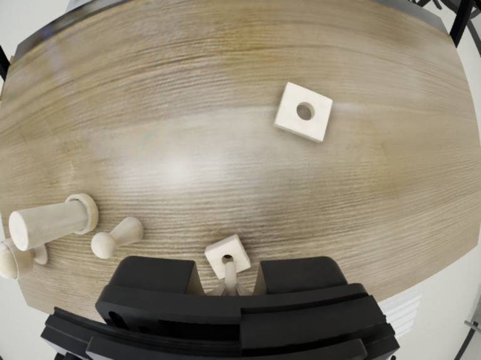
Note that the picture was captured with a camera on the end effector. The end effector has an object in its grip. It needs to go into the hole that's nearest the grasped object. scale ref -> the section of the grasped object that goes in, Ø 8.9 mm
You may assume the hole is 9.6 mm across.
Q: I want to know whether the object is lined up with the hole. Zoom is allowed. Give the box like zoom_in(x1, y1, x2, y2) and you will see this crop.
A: zoom_in(170, 240, 270, 340)
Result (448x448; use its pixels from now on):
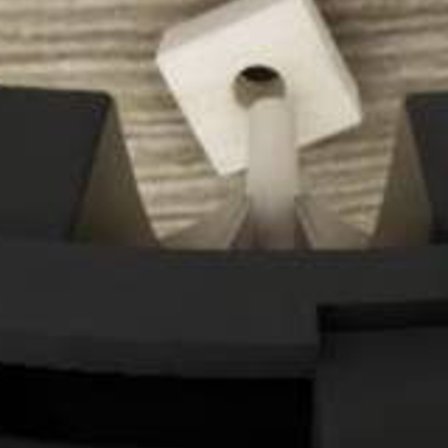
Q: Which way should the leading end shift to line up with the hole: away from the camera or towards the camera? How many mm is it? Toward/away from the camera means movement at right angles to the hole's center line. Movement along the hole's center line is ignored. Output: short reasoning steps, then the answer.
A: Leading end at (272, 112), hole at (259, 90)
Gap along the axis ≈ 2.4 mm
Pushed straight in, it lands at (272, 106)
Its miss has a component of 16.1 px away from the camera
Scale that way ≈ 4.79 px/mm
Offset = 16.1 / 4.79 = 3.4 mm
Answer: towards, 3.4 mm
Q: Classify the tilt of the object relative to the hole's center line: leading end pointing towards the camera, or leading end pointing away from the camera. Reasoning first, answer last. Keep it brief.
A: If it were straight, the object would be seen about 25° from end-on
It's seen about 46° from end-on
Its tail end leans 46 - 25 = 21° away from the camera, so its leading end points towards the camera
Answer: towards
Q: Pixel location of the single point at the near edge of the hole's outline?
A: (259, 66)
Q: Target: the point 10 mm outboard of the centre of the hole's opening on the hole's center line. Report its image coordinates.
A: (258, 111)
